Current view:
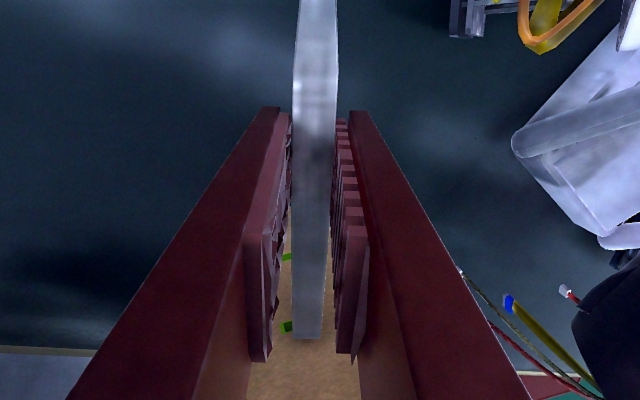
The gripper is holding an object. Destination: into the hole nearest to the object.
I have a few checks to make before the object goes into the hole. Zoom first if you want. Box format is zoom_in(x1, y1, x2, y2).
zoom_in(220, 210, 390, 380)
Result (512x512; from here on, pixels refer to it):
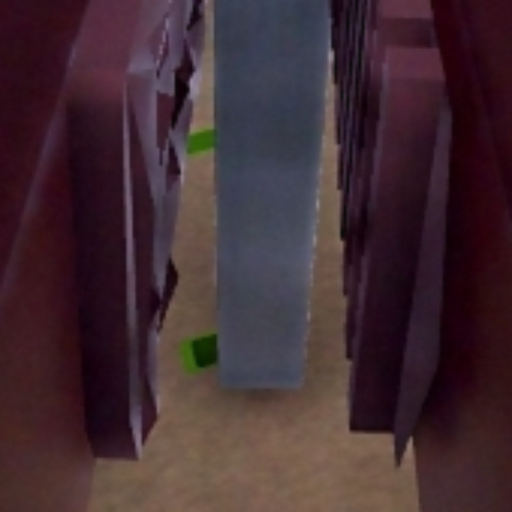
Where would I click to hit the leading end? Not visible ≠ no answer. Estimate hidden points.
[260, 379]
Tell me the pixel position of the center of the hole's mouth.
[240, 341]
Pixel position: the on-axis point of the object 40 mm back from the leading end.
[275, 49]
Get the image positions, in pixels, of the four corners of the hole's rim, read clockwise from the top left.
[189, 341], [283, 314], [292, 340], [196, 369]
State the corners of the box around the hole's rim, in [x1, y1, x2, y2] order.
[189, 314, 292, 369]
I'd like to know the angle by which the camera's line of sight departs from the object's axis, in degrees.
38 degrees
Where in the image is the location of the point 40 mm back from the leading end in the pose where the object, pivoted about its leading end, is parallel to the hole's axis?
[202, 46]
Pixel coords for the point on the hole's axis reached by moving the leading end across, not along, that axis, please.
[239, 331]
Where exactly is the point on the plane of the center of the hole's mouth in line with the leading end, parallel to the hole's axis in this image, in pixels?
[262, 389]
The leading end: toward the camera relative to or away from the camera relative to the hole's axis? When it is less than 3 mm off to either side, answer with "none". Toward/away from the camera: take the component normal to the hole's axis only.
toward
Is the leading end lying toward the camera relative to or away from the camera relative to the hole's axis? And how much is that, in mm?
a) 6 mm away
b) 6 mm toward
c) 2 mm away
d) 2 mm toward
b
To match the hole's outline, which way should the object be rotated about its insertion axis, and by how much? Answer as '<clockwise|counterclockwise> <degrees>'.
counterclockwise 15
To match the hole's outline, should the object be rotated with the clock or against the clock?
against
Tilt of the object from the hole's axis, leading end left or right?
left
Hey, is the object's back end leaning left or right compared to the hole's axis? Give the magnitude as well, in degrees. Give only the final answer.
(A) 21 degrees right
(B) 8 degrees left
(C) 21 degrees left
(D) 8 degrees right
D
